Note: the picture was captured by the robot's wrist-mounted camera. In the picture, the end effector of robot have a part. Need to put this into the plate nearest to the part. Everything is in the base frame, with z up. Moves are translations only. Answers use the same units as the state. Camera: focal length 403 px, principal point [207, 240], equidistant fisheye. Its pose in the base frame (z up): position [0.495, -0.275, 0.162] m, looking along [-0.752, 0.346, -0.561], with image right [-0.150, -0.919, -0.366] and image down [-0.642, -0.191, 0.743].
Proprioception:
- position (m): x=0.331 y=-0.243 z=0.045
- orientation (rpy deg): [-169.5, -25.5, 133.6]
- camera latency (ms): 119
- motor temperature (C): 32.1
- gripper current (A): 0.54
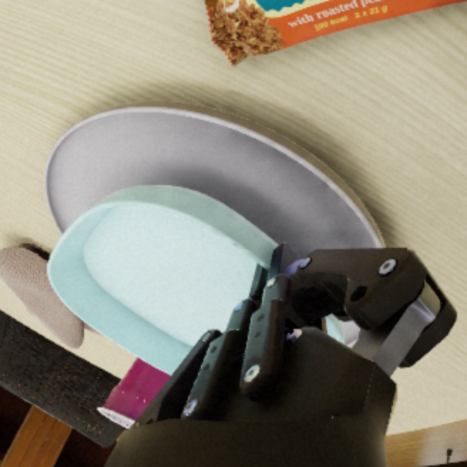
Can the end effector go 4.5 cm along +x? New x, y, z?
x=0.376 y=-0.243 z=0.045
